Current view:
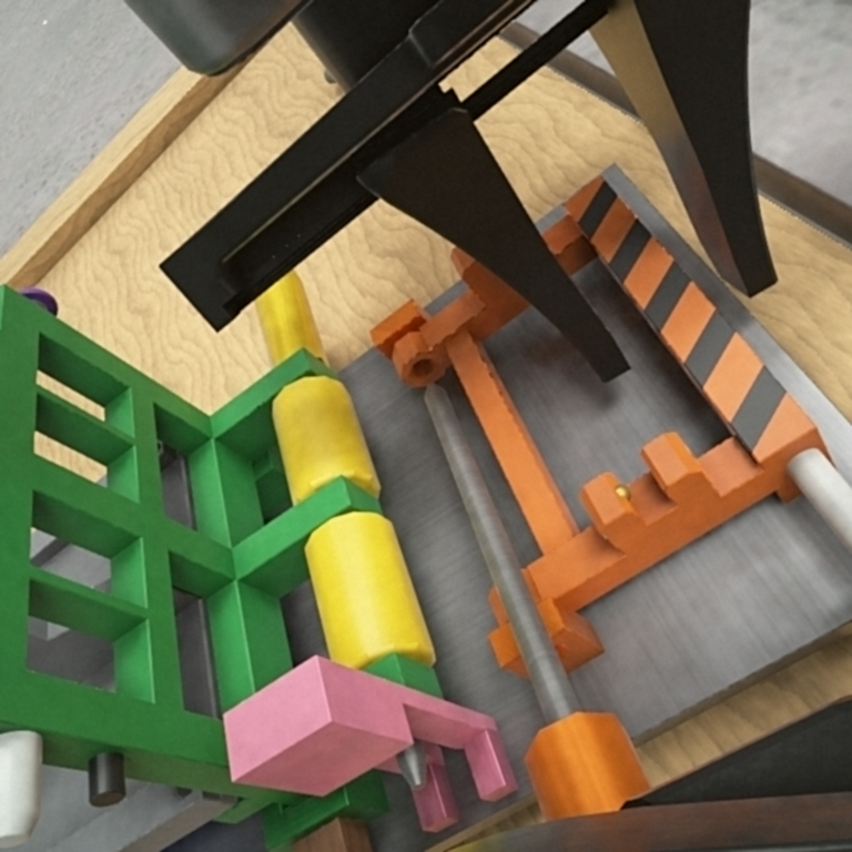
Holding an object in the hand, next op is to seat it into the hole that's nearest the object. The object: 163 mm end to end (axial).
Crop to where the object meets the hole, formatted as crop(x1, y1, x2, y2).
crop(370, 350, 520, 500)
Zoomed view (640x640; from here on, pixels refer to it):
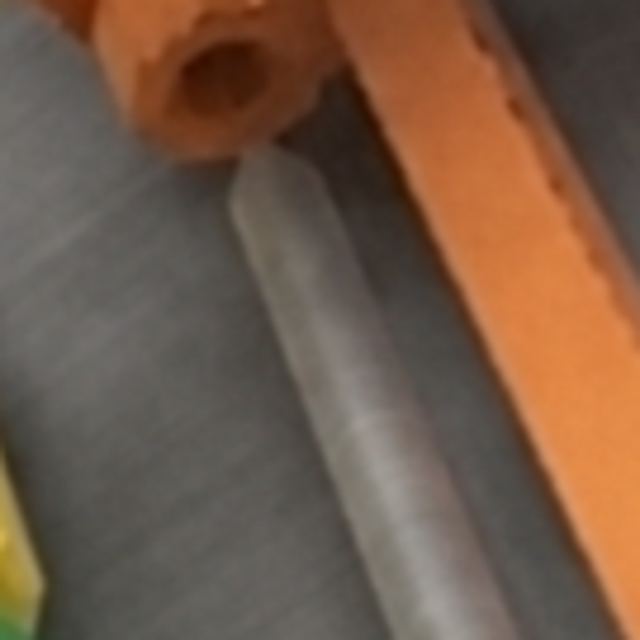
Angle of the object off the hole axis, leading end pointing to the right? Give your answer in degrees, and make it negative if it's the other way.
1
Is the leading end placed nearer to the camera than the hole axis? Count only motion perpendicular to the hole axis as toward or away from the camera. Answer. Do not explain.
no
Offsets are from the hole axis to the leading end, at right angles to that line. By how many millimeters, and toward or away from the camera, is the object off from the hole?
2.4 mm away from the camera.
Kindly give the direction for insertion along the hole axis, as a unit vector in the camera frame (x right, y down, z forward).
[-0.29, -0.70, 0.65]
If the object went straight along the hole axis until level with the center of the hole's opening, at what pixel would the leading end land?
x=240, y=109
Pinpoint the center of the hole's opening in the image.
x=228, y=87
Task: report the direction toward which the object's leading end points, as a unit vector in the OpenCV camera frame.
[-0.19, -0.54, 0.82]
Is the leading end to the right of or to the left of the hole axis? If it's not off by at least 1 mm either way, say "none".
none
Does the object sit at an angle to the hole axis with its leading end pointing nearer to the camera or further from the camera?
further
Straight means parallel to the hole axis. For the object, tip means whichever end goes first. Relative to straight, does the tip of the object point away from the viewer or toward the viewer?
away
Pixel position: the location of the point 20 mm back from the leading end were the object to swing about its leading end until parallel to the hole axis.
x=358, y=375
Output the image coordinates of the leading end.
x=261, y=157
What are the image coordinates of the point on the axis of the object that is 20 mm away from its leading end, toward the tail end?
x=327, y=321
